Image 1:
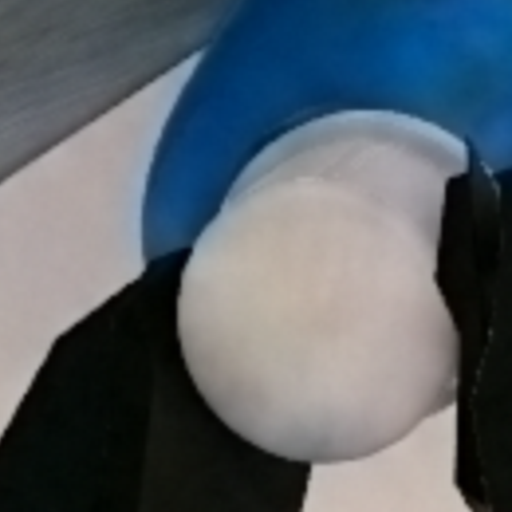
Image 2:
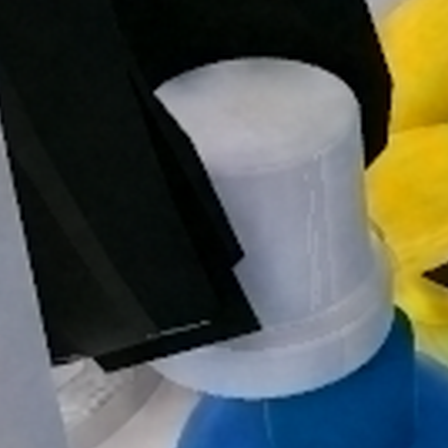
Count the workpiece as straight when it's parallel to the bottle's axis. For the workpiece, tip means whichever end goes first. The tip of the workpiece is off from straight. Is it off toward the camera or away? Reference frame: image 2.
away
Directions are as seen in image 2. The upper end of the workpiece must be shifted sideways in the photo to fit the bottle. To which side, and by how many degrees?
Left, 2°
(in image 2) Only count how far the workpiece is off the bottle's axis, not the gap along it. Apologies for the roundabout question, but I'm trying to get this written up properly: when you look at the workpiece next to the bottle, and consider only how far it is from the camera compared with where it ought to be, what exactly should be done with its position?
Move it farther from the camera
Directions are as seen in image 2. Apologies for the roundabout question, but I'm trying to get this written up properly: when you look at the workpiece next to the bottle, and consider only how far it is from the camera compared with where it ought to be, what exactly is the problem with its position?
It's too close to the camera
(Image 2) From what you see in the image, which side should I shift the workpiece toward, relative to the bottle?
The right
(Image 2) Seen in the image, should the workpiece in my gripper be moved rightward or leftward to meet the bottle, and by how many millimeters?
Rightward, 7.0 mm
